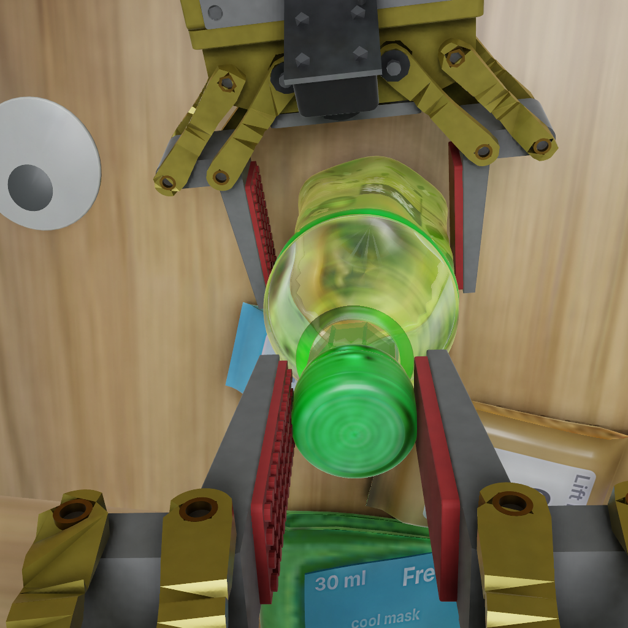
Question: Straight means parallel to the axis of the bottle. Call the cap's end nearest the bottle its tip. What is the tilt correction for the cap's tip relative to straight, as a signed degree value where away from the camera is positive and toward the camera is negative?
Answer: +10°
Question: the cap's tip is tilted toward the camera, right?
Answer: yes
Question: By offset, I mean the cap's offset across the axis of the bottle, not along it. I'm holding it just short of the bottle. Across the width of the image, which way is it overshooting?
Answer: To the right.
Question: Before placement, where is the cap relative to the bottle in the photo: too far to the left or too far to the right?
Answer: It's too far to the right.
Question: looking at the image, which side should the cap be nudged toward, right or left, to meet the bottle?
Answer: left
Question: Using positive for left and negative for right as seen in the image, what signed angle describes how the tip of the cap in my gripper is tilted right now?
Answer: 5°
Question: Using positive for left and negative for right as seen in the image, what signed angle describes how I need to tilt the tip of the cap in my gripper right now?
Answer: -5°
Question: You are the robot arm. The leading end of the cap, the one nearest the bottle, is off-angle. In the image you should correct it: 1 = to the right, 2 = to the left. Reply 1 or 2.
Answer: 1
